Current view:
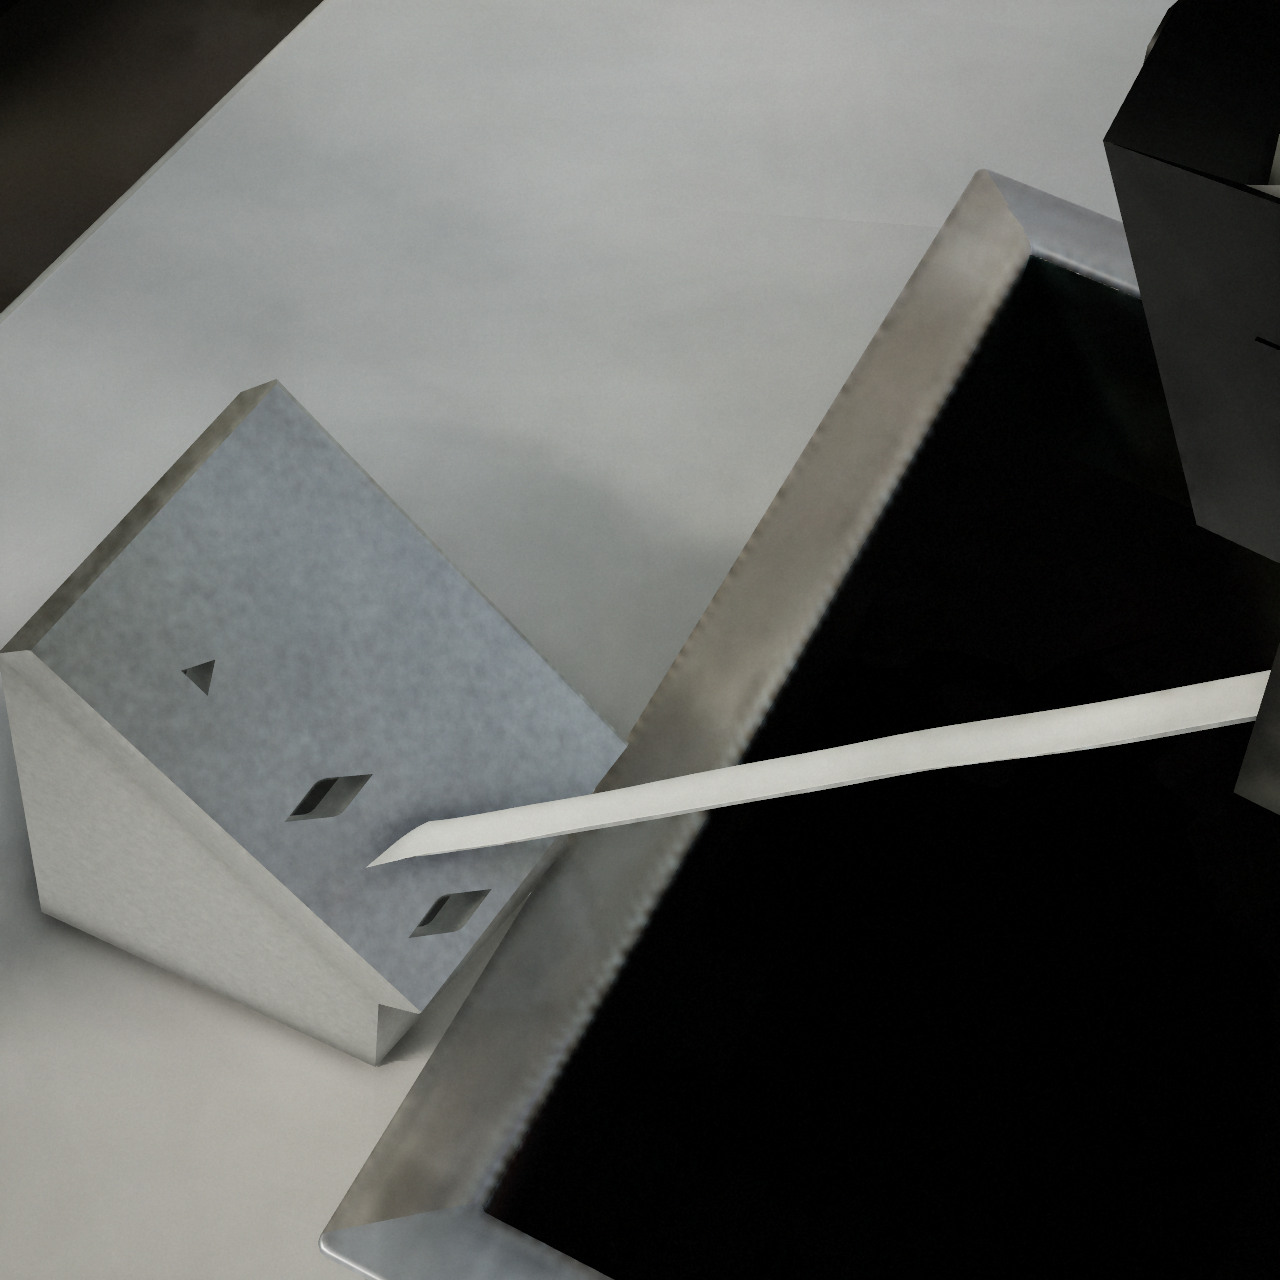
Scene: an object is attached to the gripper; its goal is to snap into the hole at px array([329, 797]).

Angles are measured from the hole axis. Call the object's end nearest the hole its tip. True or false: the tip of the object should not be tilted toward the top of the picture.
False

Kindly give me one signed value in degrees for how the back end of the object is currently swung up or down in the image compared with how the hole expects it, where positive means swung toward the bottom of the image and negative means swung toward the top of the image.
-9°

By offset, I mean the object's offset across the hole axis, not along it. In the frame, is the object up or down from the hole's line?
It's down from the line in the frame.

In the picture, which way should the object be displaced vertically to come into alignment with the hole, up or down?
Up

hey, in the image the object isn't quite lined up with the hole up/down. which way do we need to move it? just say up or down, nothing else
up

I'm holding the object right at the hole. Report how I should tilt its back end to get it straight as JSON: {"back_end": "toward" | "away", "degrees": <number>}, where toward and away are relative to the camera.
{"back_end": "toward", "degrees": 11}

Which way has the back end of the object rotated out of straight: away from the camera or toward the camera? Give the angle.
Away from the camera, 11°

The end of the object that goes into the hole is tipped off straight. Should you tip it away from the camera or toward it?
away

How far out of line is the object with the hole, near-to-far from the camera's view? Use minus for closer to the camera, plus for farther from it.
+7.9 mm

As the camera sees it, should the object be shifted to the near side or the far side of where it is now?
the near side

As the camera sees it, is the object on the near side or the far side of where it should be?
the far side
